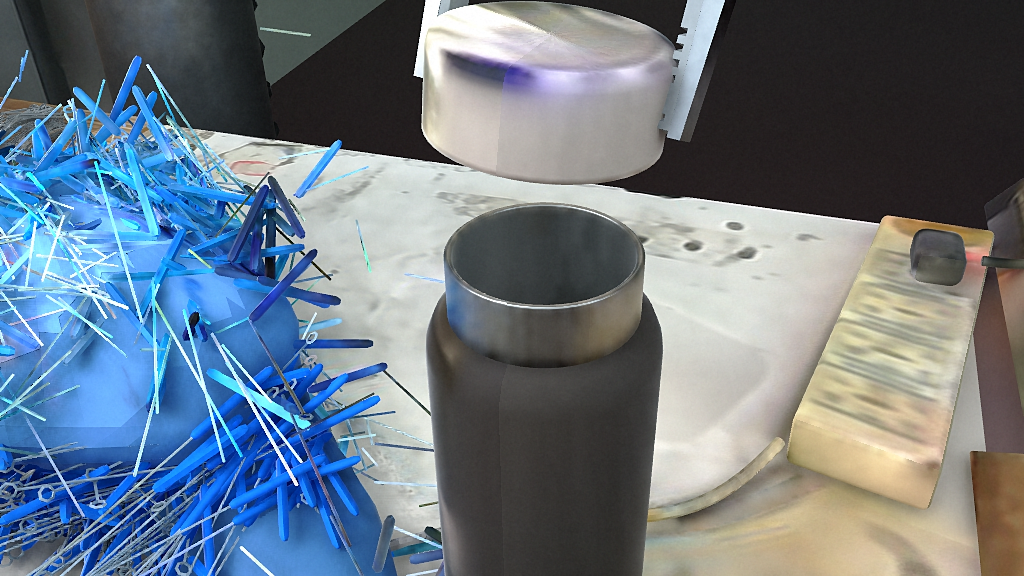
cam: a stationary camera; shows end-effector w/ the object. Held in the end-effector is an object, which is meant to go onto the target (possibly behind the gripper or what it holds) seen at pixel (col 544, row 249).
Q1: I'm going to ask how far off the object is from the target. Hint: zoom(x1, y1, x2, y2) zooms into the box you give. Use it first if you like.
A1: zoom(340, 20, 750, 430)
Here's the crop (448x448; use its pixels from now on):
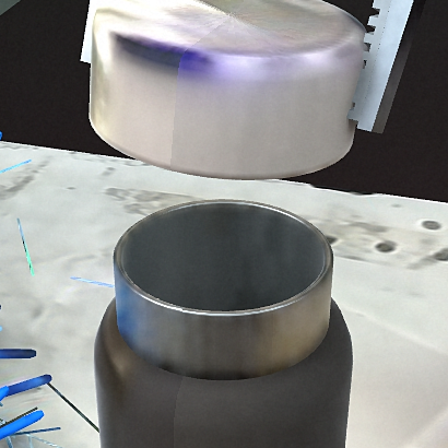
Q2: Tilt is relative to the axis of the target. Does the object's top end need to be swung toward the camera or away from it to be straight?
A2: The top end needs to be swung toward the camera.
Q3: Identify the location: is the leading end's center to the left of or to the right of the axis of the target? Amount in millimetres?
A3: 0 mm
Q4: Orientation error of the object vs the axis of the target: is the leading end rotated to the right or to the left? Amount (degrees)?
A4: left, 6 degrees
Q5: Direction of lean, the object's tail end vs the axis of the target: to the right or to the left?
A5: right
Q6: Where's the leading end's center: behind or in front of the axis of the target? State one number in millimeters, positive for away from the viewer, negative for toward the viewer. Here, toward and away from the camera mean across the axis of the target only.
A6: 10
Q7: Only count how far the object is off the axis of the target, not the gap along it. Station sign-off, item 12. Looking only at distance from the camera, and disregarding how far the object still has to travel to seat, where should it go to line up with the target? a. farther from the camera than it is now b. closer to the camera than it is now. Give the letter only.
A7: b
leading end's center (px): [221, 120]
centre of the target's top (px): [222, 250]
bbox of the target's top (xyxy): [112, 197, 334, 314]
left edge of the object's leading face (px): [89, 109]
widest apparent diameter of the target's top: 222 px
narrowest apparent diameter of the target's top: 117 px
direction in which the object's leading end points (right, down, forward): [-0.08, 0.84, 0.54]
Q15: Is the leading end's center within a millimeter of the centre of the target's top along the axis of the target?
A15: no
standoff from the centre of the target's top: 34 mm
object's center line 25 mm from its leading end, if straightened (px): [221, 26]
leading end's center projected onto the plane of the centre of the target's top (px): [221, 232]
